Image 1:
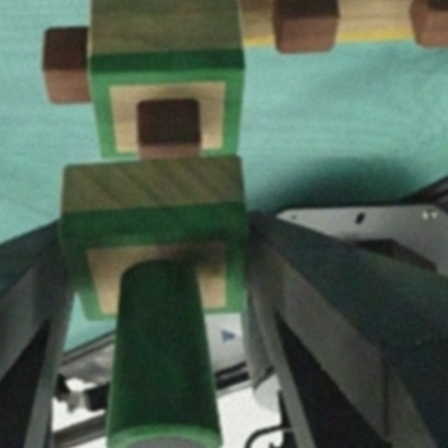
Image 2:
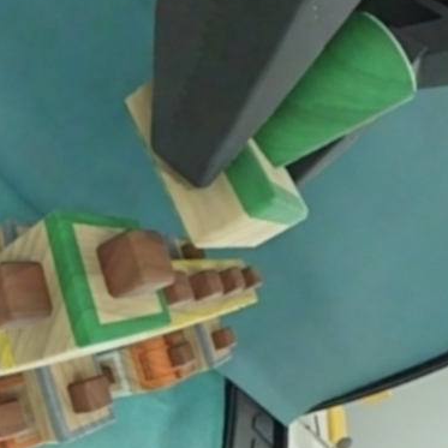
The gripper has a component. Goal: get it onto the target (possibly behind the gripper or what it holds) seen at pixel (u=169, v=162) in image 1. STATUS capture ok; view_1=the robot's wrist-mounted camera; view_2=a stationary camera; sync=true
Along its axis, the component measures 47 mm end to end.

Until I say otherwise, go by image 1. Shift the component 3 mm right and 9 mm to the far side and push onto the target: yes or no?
No. Tilt the component's tail end 3° to the far side, pivoting on its leading end. Roll it 2° clockwise, as seen from its tail end. Then make that move, and slide it straight on.
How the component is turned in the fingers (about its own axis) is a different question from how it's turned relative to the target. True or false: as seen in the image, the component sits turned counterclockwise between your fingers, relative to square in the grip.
True
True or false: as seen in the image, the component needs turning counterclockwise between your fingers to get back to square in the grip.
False
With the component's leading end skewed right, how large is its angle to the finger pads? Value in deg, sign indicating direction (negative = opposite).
0
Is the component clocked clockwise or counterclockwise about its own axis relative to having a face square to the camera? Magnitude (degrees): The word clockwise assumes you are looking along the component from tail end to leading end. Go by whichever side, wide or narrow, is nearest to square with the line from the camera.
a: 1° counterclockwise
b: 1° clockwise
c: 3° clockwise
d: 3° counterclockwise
d
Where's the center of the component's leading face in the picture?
(157, 206)
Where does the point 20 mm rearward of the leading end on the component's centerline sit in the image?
(160, 300)
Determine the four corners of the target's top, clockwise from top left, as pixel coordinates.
(137, 146), (201, 143), (200, 178), (140, 180)
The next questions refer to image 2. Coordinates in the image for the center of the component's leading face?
(194, 180)
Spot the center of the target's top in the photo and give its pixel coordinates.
(156, 253)
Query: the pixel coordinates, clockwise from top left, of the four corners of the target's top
(130, 225), (162, 229), (179, 278), (148, 281)
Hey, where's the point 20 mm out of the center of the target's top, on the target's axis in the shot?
(232, 214)
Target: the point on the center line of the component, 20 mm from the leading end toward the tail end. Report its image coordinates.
(275, 126)
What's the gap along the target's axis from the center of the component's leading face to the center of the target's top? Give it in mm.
16 mm
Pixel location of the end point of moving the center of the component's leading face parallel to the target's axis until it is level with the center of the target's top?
(136, 215)
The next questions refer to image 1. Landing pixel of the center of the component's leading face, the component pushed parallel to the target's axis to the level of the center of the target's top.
(155, 136)
